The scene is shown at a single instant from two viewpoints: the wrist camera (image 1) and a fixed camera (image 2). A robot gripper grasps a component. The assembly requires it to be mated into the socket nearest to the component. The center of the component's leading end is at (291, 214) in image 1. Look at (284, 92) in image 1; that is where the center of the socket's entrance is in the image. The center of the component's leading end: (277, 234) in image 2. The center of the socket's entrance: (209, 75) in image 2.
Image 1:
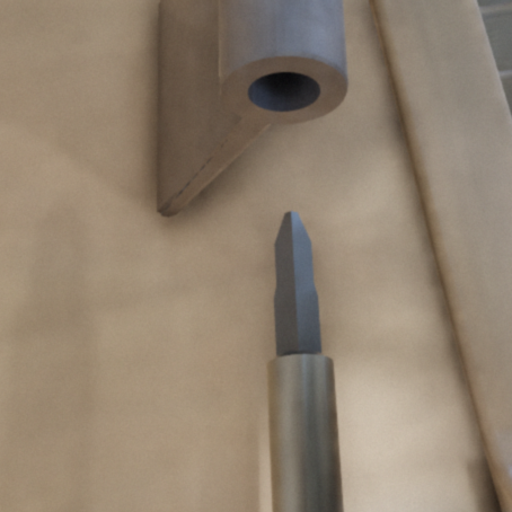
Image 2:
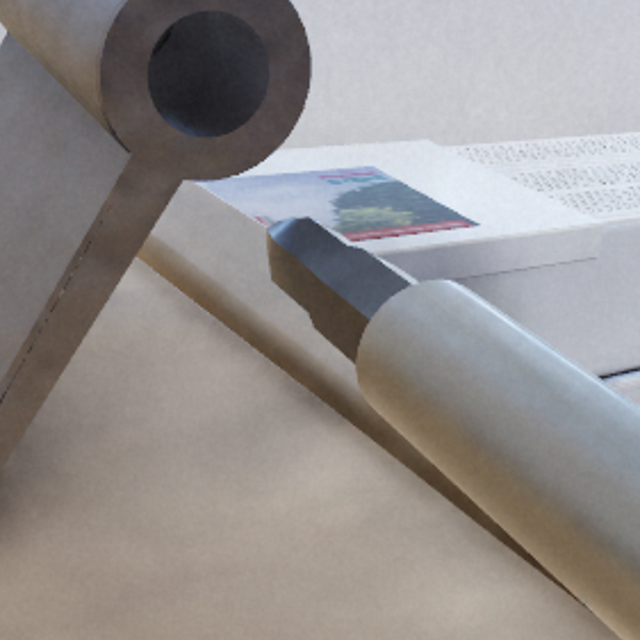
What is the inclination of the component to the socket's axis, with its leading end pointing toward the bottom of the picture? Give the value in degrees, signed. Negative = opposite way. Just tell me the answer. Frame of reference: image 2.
1
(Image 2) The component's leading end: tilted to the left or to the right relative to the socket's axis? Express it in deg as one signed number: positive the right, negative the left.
-1
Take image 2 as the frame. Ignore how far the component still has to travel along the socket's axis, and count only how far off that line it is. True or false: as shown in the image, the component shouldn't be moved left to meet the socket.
True
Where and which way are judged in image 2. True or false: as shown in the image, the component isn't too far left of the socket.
False
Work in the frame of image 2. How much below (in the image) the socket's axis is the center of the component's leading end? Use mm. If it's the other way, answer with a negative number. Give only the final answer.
7.8
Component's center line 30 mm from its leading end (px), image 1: (302, 426)
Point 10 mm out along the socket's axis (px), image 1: (286, 159)
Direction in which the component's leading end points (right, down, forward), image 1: [-0.05, -0.95, 0.32]
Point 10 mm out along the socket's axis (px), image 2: (257, 109)
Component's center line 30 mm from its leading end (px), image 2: (499, 411)
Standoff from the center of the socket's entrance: 14.4 mm
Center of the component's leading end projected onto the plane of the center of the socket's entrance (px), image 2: (209, 172)
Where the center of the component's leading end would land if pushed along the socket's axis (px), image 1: (287, 121)
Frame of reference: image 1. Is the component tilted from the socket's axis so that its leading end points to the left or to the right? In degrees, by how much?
Left, 1°
